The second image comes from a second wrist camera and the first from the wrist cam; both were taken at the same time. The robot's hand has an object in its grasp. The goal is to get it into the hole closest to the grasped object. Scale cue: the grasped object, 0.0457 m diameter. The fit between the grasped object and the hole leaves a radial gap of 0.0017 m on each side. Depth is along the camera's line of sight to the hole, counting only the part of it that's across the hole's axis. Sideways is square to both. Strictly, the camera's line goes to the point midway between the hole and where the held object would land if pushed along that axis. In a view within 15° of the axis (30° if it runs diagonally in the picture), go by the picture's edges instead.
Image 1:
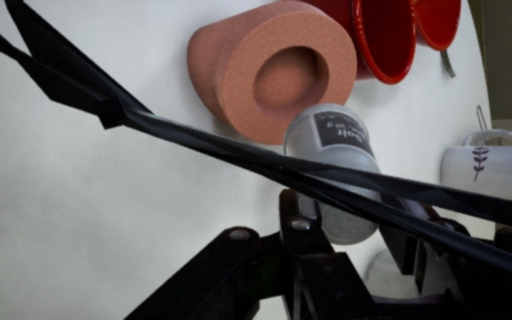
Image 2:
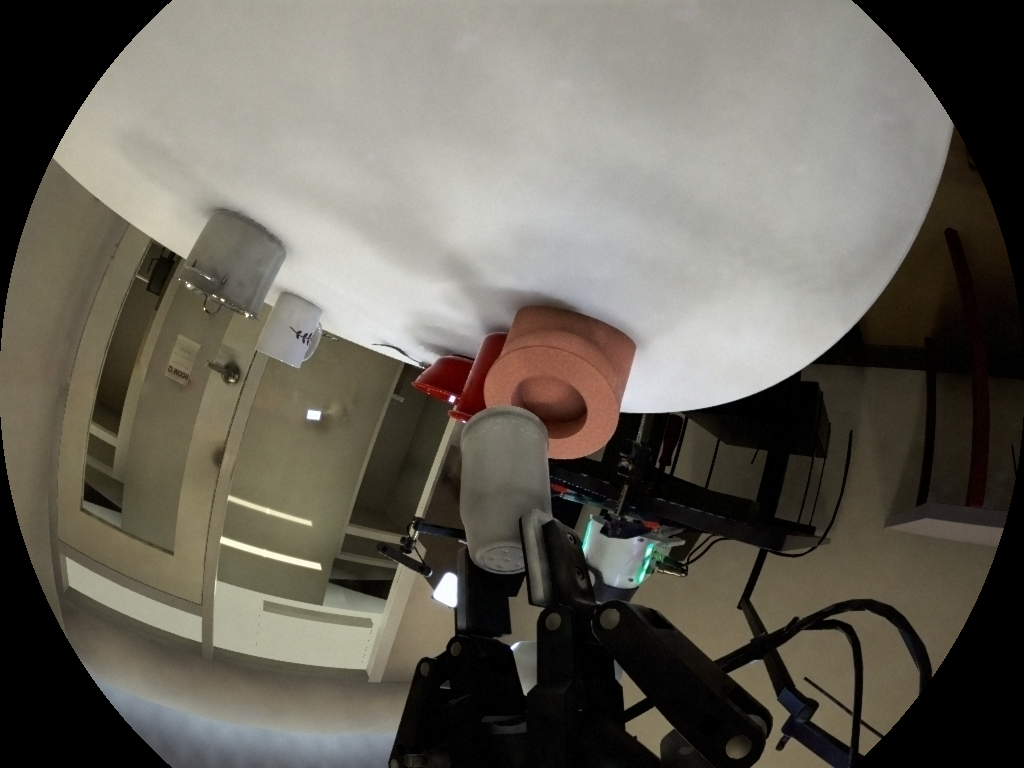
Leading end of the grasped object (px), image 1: [325, 142]
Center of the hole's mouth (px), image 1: [291, 85]
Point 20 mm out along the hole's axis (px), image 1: [304, 101]
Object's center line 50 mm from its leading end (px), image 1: [338, 190]
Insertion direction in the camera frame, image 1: [-0.30, -0.58, 0.75]
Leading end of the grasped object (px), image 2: [504, 440]
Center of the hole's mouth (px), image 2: [548, 408]
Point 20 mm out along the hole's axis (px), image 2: [539, 429]
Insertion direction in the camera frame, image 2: [0.34, -0.54, 0.77]
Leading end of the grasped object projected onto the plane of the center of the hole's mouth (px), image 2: [529, 395]
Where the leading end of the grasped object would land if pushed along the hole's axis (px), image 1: [295, 104]
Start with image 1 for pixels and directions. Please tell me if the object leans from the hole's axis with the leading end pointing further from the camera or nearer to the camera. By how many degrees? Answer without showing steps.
Further, 20°
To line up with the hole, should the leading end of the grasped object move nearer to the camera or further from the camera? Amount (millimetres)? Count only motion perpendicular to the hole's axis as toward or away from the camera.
Nearer, 14 mm
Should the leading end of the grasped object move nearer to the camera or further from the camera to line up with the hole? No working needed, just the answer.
Nearer
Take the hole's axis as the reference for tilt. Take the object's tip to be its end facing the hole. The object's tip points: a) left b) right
b
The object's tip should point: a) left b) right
a
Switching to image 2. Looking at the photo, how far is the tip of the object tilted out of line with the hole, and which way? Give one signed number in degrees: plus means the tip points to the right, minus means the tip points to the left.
-18°
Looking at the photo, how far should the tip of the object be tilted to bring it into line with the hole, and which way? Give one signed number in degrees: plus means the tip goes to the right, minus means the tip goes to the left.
18°
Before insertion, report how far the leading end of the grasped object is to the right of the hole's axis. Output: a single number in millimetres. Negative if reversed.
-14
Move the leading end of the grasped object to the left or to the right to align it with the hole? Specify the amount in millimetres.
Right, 14 mm
